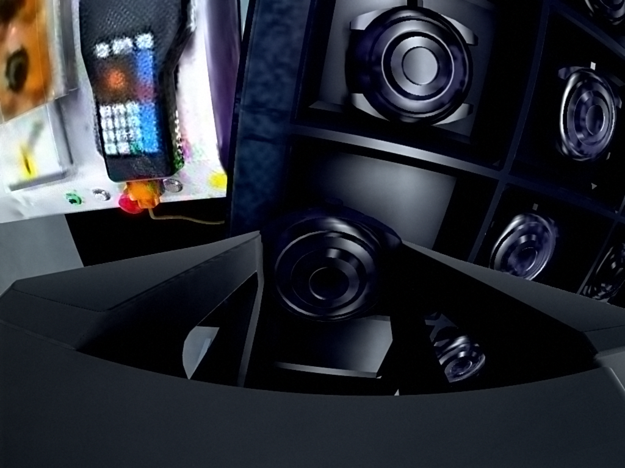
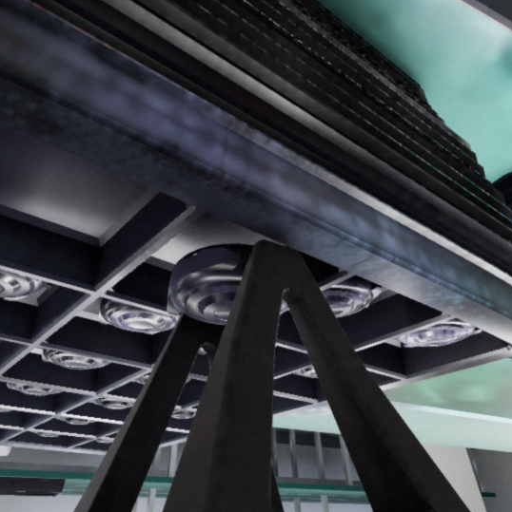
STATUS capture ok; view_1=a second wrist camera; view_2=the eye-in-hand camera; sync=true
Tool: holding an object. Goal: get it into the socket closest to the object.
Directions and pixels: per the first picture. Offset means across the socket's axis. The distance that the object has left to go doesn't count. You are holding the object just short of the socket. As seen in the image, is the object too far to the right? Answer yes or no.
No
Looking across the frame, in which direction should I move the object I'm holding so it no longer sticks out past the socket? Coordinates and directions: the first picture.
To the right.
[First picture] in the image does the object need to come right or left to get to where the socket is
right
